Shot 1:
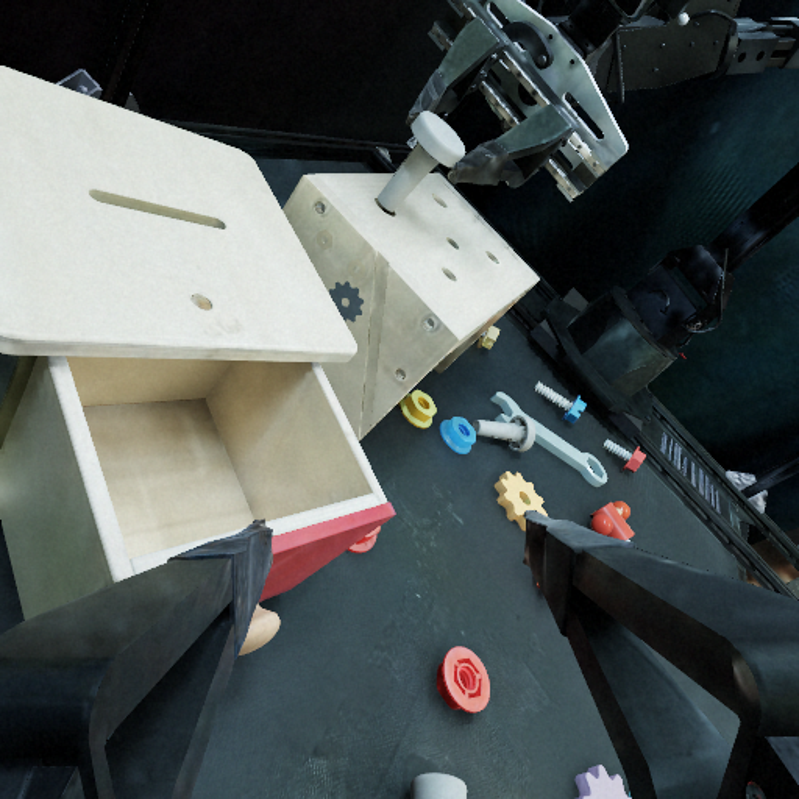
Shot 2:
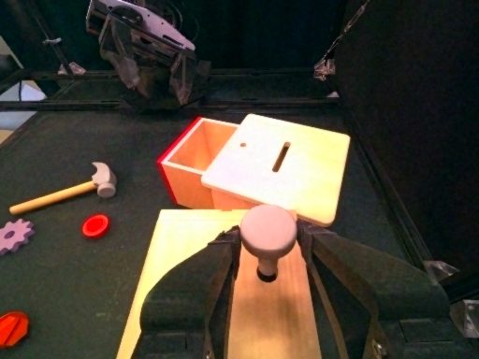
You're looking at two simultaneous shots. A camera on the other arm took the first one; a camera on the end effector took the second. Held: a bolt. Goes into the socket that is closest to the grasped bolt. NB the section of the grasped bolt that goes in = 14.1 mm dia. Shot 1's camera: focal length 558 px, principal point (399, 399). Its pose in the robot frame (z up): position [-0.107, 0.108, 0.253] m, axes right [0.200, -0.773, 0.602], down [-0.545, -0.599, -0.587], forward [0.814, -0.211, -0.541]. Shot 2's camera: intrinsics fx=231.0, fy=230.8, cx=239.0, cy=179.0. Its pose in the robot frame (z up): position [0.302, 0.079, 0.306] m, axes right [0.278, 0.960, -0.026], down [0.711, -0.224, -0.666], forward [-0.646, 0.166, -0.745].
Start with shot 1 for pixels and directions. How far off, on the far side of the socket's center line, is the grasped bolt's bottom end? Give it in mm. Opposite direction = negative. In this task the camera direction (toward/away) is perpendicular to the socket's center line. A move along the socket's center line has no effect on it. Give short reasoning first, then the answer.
Shot 1: lower end at (386, 203), socket at (385, 207)
Shot 2: lower end at (267, 266), socket at (267, 271)
Let g be the gap along the axis, d the offset away from shot 1's camera, and s the offset to the right in shot 1
s ≈ -0.9 mm
In shot 1 it looks 1.8 mm out along the axis: 0.94 g + 0.33 d = 1.8
In shot 2 it looks 3.1 mm out along the axis: 0.35 g - 0.8 d - 0.49 s = 3.1
Solving: g = 2.7 mm, d = -2.2 mm
Answer: -2.2
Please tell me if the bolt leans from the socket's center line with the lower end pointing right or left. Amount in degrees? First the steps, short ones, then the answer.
Lower end at (386, 203)
50 mm back along its center line: (438, 140)
If it were straight, that would be at (436, 136)
The difference has a component of 3.2 px right
At about 1.79 px/mm, that's 3.2 / 1.79 = 1.8 mm
Its back end leans asin(1.8 / 50) = 2° that way, so its lower end points left
Answer: 2 degrees left
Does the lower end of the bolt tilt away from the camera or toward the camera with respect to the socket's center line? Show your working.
If it were straight, the bolt would be seen about 71° from end-on
It's seen about 67° from end-on
Its back end leans 71 - 67 = 4° toward the camera, so its lower end points away from the camera
Answer: away
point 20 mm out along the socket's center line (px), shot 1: (404, 181)
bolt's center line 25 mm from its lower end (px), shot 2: (267, 250)
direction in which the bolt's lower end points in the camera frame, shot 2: [0.08, 0.71, 0.70]
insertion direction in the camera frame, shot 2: [0.03, 0.67, 0.75]
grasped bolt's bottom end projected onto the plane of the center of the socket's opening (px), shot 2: (267, 268)
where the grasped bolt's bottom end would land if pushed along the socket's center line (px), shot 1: (383, 206)
